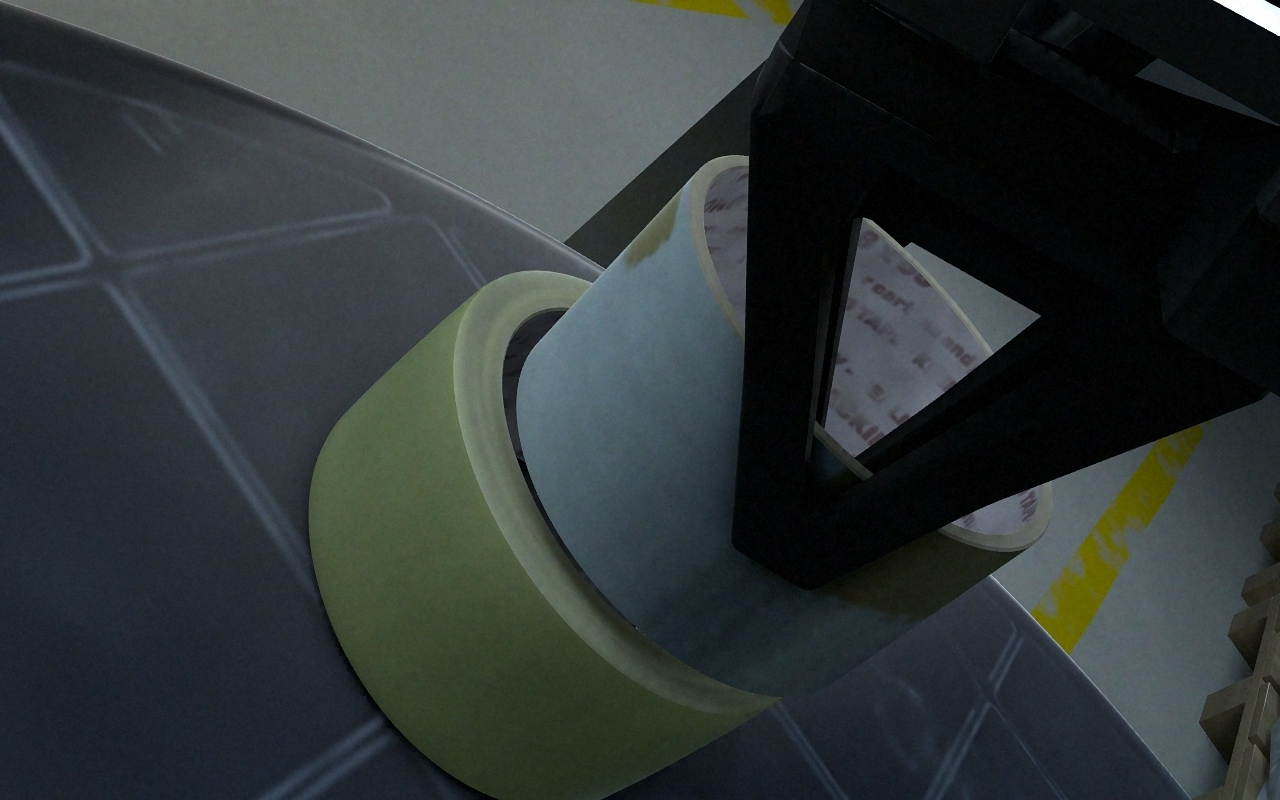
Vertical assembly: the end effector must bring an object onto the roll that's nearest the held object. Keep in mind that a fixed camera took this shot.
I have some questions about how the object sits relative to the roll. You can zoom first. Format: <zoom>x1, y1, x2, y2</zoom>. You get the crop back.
<zoom>310, 50, 1060, 800</zoom>
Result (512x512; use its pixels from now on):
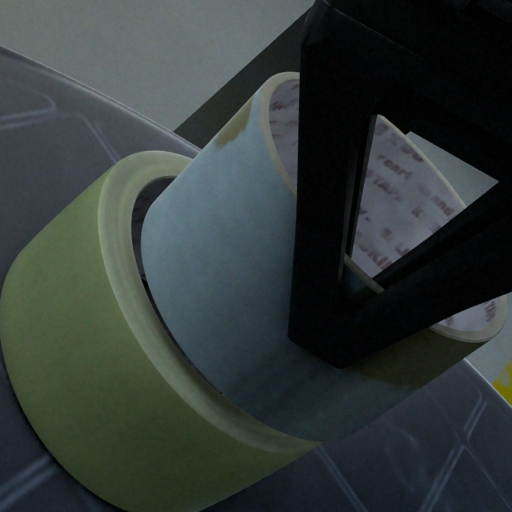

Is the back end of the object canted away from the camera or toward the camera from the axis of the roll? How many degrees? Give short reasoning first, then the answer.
If it were straight, the object would be seen about 59° from end-on
It's seen about 58° from end-on
Its back end leans 59 - 58 = 1° toward the camera, so its leading end points away from the camera
=> Toward, 1°

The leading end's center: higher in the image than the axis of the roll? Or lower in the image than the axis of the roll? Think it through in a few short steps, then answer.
Leading end at (266, 304), roll at (236, 289)
Gap along the axis ≈ 5.3 mm
Pushed straight on, it lands at (253, 313)
Its miss has a component of 28.7 px down in the image
Scale that way ≈ 3.53 px/mm
Offset = 28.7 / 3.53 = 8.1 mm
=> Lower
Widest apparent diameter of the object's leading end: 306 px
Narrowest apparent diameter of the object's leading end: 166 px
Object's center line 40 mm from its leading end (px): (365, 218)
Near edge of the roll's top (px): (144, 351)
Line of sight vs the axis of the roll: 58°
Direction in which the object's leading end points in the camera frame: [-0.61, 0.59, 0.52]
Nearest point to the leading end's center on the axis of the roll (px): (249, 280)
